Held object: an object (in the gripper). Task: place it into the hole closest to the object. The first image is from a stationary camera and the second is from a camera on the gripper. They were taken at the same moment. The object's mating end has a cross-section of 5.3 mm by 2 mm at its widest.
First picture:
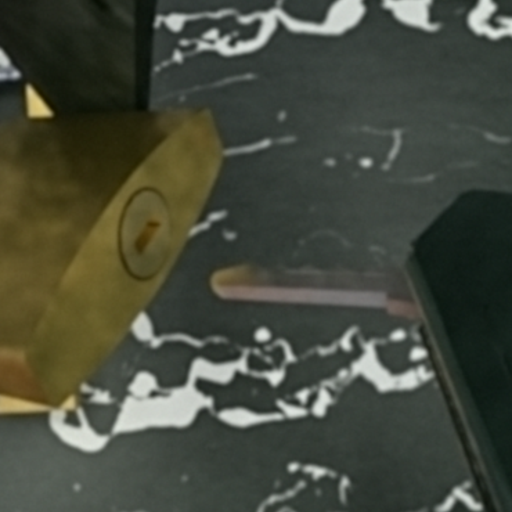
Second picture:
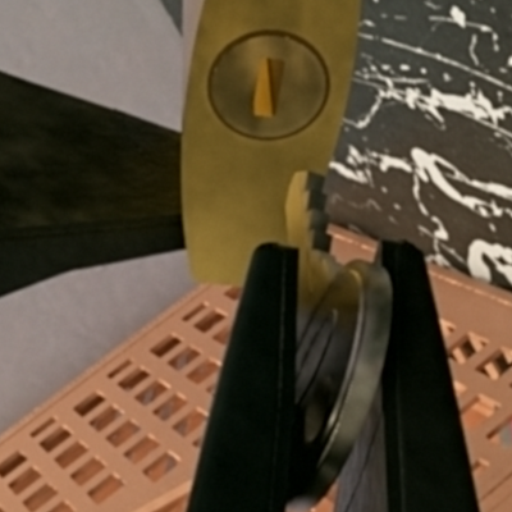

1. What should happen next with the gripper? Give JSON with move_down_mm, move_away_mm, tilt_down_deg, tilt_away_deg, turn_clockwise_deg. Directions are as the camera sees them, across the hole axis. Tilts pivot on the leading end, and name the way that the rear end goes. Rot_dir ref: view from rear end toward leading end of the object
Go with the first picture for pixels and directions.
{"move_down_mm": -5.2, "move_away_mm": 0.7, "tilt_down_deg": 3, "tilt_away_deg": -1, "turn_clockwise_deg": -11}

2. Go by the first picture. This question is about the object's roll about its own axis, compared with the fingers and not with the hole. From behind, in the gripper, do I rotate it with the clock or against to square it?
against
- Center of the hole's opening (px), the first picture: x=147, y=233
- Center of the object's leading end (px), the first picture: x=213, y=282
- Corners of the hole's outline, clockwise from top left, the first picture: x=155, y=210, x=161, y=224, x=139, y=257, x=132, y=243
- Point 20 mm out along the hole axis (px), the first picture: x=294, y=241
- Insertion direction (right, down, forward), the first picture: [-0.87, 0.02, 0.50]
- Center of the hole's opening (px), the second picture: x=268, y=87
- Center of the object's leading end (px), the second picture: x=300, y=182
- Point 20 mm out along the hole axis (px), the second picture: x=279, y=192
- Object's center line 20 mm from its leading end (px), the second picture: x=313, y=296
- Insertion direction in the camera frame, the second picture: [-0.01, -0.50, 0.86]
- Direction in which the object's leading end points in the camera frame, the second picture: [0.00, -0.46, 0.89]
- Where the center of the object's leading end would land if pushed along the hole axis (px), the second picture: x=294, y=129
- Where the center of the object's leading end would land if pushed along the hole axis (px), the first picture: x=140, y=275

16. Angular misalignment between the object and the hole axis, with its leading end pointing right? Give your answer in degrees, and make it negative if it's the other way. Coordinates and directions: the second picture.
0.4

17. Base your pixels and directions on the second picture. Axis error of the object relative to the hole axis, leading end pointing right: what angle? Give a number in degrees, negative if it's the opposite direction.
0.4
